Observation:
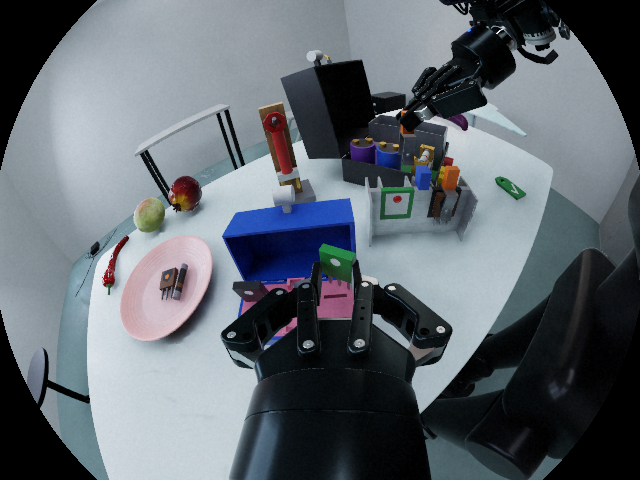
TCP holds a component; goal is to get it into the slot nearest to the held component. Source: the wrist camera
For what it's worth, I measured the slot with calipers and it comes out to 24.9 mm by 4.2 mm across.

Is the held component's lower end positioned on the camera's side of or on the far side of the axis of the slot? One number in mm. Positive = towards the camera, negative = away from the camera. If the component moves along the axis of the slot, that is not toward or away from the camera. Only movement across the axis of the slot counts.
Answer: -1.3
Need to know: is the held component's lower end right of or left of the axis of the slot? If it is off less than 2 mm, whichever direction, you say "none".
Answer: Right
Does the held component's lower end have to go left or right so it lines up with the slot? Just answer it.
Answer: Left
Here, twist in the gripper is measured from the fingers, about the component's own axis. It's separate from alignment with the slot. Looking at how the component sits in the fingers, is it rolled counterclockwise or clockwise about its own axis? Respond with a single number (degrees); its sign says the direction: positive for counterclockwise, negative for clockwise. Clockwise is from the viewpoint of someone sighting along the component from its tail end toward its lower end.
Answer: -25.5
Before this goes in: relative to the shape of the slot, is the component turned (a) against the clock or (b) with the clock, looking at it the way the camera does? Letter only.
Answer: b
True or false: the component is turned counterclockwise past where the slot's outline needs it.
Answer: False
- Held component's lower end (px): (339, 286)
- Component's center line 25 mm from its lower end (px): (338, 272)
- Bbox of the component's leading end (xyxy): [329, 282, 350, 290]
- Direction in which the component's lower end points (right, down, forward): [0.11, 0.69, 0.71]
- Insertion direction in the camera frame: [0.14, 0.68, 0.72]
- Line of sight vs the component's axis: 32.1°
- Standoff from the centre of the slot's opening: 16.5 mm
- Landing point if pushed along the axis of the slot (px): (340, 294)
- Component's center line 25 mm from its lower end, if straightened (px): (338, 272)
